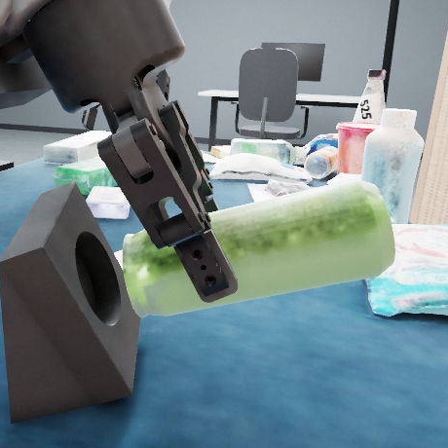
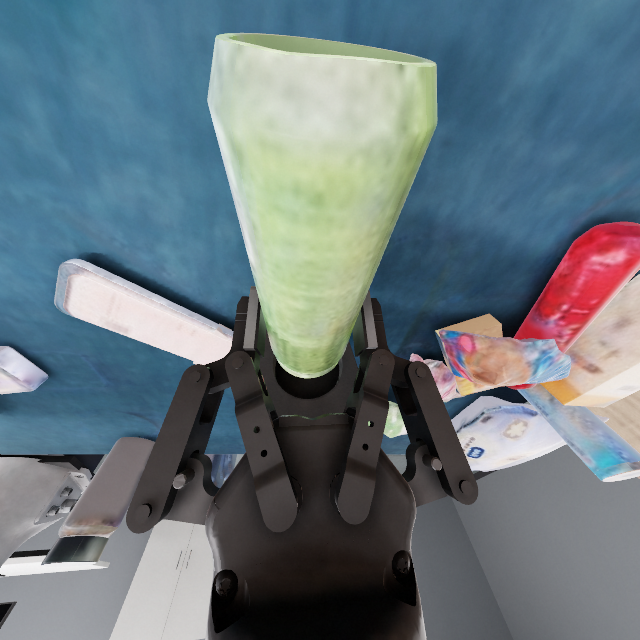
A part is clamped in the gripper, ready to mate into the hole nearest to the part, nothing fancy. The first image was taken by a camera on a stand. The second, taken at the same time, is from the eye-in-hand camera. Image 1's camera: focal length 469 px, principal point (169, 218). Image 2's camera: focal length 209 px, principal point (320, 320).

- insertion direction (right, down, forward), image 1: [-0.93, 0.32, 0.19]
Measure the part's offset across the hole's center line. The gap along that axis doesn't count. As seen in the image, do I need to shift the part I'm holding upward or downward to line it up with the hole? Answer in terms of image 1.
upward
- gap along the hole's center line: 22 mm
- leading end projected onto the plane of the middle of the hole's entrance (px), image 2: (307, 355)
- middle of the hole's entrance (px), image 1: (99, 277)
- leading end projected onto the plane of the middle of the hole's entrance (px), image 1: (103, 286)
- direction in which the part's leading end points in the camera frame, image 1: [-0.96, 0.22, 0.17]
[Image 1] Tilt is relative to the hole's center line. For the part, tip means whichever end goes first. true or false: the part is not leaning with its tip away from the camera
true
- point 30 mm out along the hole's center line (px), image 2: (309, 350)
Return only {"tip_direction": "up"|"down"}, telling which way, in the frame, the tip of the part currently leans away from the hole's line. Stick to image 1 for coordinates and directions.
{"tip_direction": "up"}
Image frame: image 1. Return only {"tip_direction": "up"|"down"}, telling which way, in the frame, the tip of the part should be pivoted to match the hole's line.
{"tip_direction": "down"}
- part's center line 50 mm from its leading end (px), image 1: (213, 259)
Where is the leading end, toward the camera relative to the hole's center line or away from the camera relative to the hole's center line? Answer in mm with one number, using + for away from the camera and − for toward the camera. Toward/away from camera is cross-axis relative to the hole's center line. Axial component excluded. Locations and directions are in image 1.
2
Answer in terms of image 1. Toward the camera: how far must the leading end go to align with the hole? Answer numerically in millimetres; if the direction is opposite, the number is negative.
2
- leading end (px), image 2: (308, 346)
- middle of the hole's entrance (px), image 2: (308, 362)
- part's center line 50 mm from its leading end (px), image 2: (311, 308)
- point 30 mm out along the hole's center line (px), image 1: (143, 263)
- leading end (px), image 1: (135, 275)
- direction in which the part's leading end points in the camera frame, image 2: [-0.08, 0.57, 0.82]
